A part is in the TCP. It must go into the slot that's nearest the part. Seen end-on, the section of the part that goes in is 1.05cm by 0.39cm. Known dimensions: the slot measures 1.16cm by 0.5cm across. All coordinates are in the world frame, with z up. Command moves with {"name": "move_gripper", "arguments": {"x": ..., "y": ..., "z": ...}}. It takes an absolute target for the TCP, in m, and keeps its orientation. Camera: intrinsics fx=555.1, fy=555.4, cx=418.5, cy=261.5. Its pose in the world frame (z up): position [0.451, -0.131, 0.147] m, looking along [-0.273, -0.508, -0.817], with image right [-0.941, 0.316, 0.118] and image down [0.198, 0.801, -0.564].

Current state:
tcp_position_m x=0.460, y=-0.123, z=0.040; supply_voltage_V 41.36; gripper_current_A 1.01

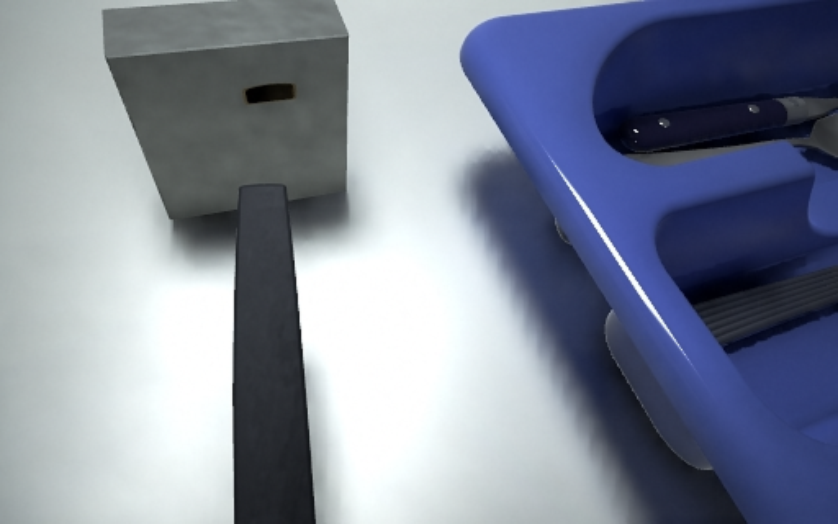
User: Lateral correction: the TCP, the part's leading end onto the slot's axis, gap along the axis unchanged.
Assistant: {"name": "move_gripper", "arguments": {"x": 0.453, "y": -0.123, "z": 0.036}}
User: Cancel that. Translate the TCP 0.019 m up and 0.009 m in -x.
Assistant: {"name": "move_gripper", "arguments": {"x": 0.451, "y": -0.123, "z": 0.059}}
